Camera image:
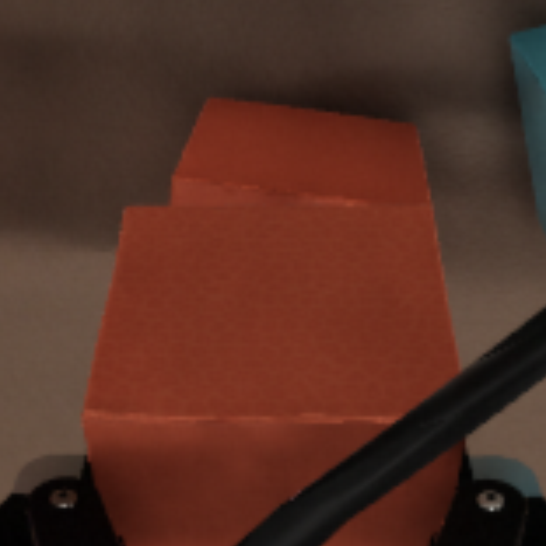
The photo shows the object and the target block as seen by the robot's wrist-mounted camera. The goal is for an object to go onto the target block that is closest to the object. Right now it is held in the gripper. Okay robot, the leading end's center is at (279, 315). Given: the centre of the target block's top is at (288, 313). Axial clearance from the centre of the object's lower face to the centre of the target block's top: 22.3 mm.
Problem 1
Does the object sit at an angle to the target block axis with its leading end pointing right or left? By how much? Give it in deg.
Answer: Left, 4°
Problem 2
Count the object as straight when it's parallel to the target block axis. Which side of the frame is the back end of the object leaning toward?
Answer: Right
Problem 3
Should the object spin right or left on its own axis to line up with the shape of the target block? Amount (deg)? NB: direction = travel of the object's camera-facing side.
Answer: Right, 6°
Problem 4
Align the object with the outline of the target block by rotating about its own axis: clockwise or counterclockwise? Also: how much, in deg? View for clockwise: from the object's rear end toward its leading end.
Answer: Clockwise, 6°
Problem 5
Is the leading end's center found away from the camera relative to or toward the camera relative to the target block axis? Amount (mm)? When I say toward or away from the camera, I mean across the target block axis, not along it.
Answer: Toward, 13.1 mm
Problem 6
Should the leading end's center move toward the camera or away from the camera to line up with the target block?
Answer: Away
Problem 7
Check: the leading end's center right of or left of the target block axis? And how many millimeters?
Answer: Left, 2.0 mm
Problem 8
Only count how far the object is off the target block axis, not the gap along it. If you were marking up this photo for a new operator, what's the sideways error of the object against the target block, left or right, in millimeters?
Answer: Left, 2.0 mm
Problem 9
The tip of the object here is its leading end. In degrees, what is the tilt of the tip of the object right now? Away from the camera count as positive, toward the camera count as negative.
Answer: -10°
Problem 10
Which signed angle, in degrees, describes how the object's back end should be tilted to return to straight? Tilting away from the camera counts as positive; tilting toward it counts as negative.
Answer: -10°
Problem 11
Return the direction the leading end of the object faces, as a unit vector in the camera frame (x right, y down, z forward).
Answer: [-0.01, -0.54, 0.84]
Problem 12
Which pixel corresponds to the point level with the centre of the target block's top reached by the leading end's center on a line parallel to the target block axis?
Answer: (285, 265)
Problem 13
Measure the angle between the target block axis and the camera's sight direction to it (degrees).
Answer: 32°
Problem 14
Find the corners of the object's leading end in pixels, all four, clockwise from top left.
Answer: (122, 202), (434, 200), (412, 408), (148, 409)
